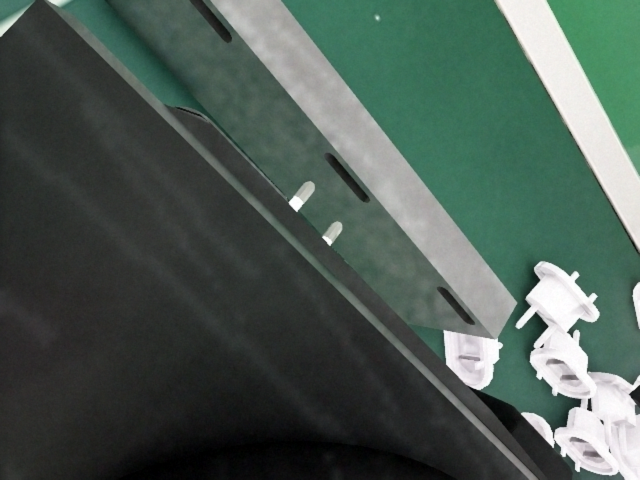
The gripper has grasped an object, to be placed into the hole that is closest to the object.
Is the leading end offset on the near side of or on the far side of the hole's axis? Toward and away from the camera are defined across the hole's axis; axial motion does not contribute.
Near side
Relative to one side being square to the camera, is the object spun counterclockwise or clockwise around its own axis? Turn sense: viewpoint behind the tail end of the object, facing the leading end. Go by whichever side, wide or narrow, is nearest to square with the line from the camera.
Clockwise
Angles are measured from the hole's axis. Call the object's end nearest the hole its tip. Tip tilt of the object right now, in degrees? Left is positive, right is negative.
+2°
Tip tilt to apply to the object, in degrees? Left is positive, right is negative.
-2°
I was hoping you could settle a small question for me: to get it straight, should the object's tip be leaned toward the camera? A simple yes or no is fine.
Yes
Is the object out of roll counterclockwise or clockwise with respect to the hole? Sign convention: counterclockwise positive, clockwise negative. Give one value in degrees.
-15
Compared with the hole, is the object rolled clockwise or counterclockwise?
Clockwise
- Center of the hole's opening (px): (347, 178)
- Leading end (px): (326, 204)
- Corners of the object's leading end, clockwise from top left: (304, 179), (313, 179), (346, 227), (337, 226)
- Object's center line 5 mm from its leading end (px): (317, 215)
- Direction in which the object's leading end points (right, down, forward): [0.55, -0.73, 0.40]
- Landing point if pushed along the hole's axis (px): (354, 170)
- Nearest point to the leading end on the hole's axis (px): (319, 210)
